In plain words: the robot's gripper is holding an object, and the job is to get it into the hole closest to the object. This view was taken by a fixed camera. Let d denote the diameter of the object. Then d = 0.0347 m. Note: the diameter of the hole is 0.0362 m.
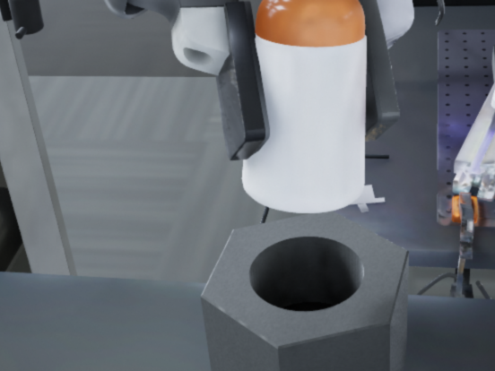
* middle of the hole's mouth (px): (306, 272)
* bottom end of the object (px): (302, 191)
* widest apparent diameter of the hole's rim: 115 px
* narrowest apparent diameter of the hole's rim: 74 px
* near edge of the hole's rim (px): (308, 311)
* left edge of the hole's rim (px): (248, 275)
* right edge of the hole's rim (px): (363, 269)
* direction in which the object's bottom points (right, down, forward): [-0.01, 0.90, 0.43]
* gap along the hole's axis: 37 mm
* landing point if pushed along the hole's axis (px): (307, 289)
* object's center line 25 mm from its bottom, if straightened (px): (298, 116)

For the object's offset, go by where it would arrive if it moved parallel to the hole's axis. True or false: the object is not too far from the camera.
True

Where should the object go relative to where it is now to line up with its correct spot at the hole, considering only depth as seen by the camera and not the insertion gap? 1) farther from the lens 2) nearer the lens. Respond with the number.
1

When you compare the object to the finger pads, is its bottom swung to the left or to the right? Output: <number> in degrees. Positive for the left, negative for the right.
1

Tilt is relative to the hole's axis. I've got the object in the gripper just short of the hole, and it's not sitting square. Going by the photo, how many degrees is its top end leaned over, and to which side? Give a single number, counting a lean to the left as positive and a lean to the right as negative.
-5°

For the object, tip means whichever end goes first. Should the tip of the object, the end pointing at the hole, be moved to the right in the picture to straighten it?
Yes

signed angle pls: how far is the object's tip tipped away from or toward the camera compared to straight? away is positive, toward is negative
-12°
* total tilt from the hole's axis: 13°
